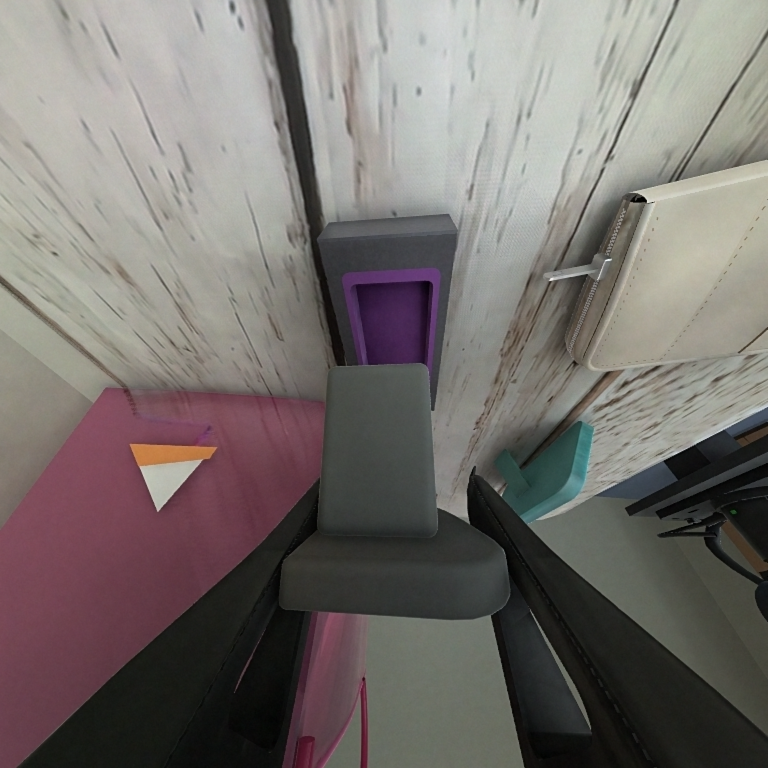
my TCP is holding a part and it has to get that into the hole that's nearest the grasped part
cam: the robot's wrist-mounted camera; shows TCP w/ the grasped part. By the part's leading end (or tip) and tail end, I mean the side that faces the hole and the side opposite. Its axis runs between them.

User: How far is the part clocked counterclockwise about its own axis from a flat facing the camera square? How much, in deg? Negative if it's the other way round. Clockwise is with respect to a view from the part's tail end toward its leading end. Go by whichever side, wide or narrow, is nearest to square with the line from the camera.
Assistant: +5
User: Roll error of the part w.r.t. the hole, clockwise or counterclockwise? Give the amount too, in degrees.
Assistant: Counterclockwise, 1 degree
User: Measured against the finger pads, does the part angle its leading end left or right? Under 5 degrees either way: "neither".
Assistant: neither
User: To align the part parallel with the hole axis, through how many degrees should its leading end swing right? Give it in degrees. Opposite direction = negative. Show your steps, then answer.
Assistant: Leading end at [385, 389]
50 mm back along its center line: [386, 506]
If it were straight, that would be at [379, 502]
The difference has a component of 6.5 px right
At about 2.69 px/mm, that's 6.5 / 2.69 = 2.4 mm
Its tail end leans asin(2.4 / 50) = 3° that way, so its leading end points left
Answer: +3
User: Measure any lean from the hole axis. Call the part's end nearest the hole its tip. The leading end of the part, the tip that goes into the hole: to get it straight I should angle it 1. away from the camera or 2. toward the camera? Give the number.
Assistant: 1
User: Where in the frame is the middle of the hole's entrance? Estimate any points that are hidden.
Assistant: [394, 346]
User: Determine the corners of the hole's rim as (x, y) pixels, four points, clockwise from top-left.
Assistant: [348, 284], [433, 280], [425, 390], [367, 390]
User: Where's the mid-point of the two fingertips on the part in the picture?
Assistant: [398, 486]
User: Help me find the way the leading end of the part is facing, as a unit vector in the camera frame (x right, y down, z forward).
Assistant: [0.00, -0.96, 0.29]
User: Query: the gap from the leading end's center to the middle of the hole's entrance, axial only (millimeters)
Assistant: 32.7 mm
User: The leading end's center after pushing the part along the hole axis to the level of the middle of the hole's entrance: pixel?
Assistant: [387, 346]
